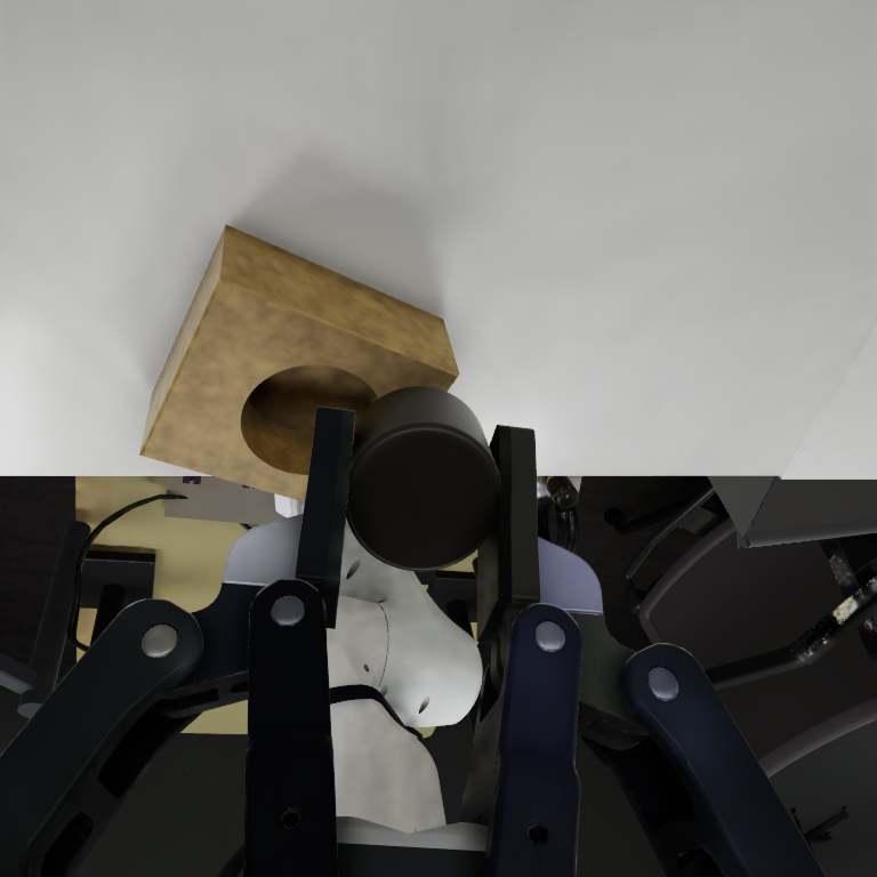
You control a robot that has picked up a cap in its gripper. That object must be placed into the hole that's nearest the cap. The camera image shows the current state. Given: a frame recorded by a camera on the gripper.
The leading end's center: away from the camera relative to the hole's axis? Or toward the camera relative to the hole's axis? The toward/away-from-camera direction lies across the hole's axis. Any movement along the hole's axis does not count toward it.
away
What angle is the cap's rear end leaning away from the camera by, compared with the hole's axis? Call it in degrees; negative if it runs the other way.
-24.2
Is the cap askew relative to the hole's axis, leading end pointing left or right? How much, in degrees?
right, 3.0°
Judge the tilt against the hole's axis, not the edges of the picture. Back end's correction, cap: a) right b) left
a
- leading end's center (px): [417, 454]
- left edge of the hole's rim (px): [240, 432]
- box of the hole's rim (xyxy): [240, 365, 382, 474]
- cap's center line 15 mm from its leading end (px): [420, 477]
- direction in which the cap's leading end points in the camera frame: [-0.08, -0.29, 0.95]
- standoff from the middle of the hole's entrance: 11.3 mm
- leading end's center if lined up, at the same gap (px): [314, 457]
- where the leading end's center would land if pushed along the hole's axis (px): [410, 420]
